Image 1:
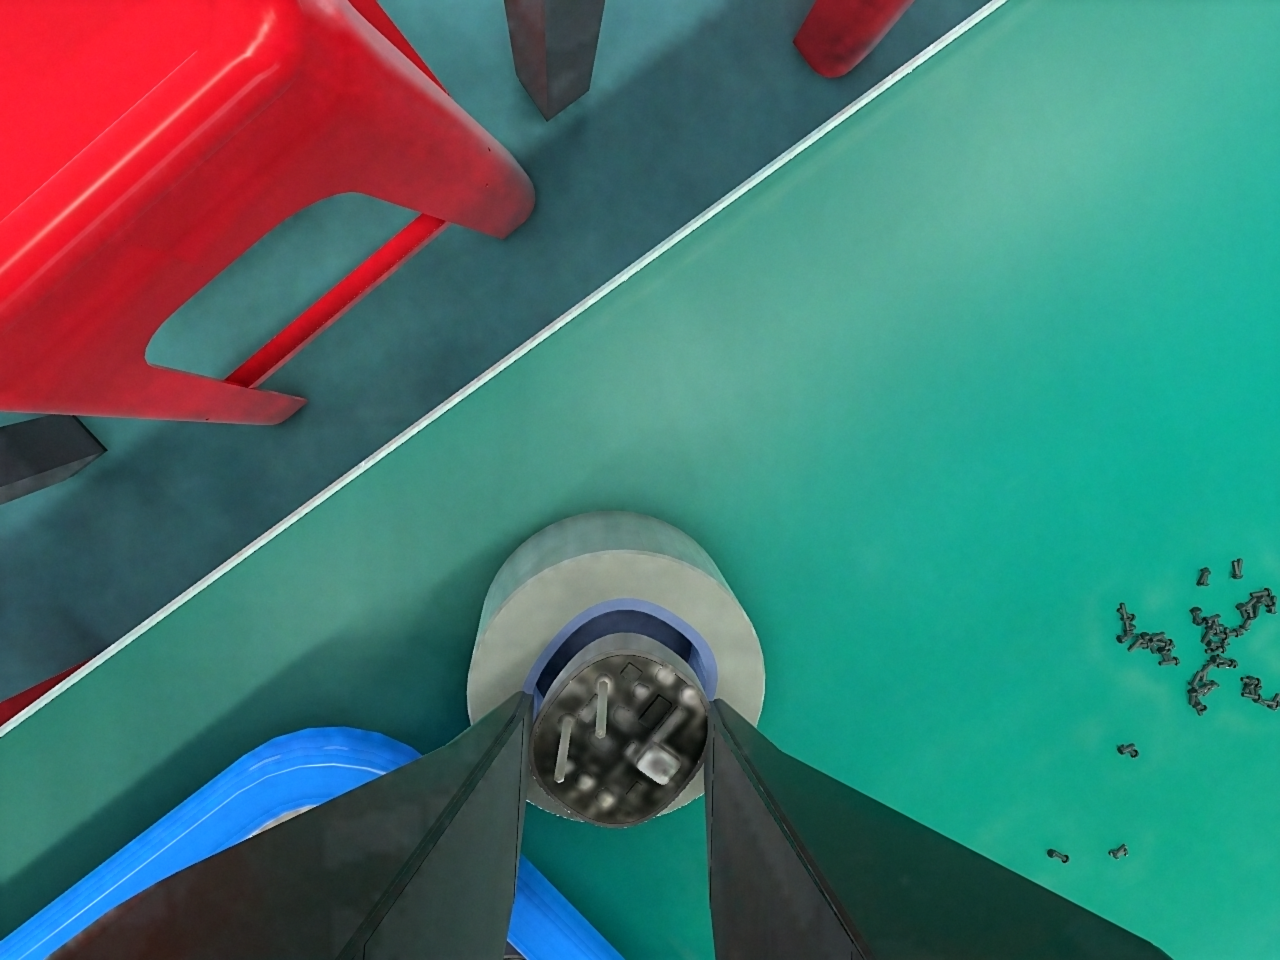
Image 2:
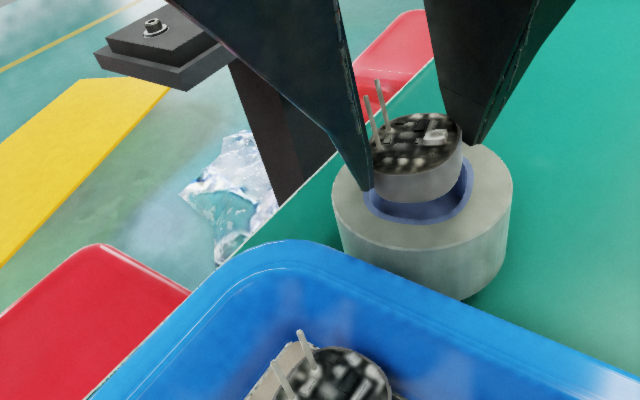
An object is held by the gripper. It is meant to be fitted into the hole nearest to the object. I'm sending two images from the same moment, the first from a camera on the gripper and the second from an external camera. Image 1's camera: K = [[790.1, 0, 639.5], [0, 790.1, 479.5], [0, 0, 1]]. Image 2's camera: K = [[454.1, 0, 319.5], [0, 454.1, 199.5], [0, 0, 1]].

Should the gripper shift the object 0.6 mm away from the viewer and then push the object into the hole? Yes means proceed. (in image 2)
No. Swing the object's tail end 6° to the right and 2° toward the viewer, pivoting on its leading end. Then make that move, and slide it straight in.
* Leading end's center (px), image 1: (621, 710)
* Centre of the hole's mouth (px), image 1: (619, 694)
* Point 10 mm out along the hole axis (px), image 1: (624, 725)
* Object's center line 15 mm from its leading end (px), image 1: (620, 756)
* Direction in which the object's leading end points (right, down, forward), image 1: [-0.02, -0.14, 0.99]
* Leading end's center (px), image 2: (417, 172)
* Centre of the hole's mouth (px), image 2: (417, 182)
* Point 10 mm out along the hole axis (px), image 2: (415, 154)
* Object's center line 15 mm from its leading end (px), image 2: (407, 126)
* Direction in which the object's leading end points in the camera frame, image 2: [0.30, 0.74, 0.61]
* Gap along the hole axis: 4.1 mm
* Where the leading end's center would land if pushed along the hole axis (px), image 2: (418, 183)
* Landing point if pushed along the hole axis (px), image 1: (618, 697)
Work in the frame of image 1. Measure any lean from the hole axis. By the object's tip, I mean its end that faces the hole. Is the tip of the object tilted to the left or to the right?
The tip is tilted to the right.
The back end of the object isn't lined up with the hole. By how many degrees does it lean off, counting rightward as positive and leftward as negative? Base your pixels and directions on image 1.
-4°
